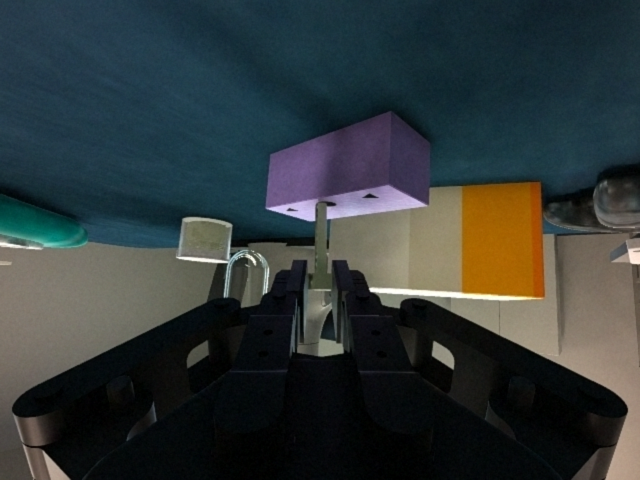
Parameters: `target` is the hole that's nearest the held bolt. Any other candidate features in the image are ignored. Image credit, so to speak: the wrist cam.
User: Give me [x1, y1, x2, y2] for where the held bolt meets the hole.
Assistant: [270, 180, 370, 280]
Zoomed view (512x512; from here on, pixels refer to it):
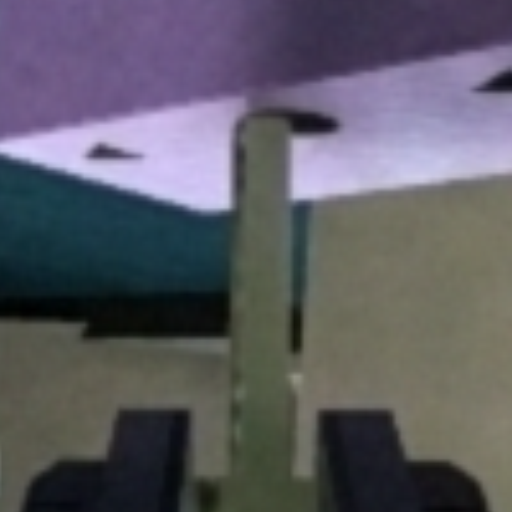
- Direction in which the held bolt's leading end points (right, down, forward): [0.01, -0.98, 0.19]
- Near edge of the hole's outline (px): (292, 109)
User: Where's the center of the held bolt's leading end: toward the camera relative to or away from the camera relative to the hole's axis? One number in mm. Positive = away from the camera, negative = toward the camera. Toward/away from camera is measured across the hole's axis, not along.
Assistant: -2.8
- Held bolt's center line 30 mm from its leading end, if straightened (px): (240, 435)
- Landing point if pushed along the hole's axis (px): (262, 113)
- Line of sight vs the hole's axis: 75°
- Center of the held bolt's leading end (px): (261, 122)
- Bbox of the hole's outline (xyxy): [242, 109, 340, 135]
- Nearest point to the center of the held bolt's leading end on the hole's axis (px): (290, 131)
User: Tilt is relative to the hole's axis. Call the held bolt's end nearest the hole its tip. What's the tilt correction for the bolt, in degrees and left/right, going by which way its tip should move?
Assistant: 3° right
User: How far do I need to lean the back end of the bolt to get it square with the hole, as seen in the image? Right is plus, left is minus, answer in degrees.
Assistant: -3°
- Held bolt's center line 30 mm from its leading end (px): (258, 435)
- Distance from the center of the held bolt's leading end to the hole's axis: 4.0 mm
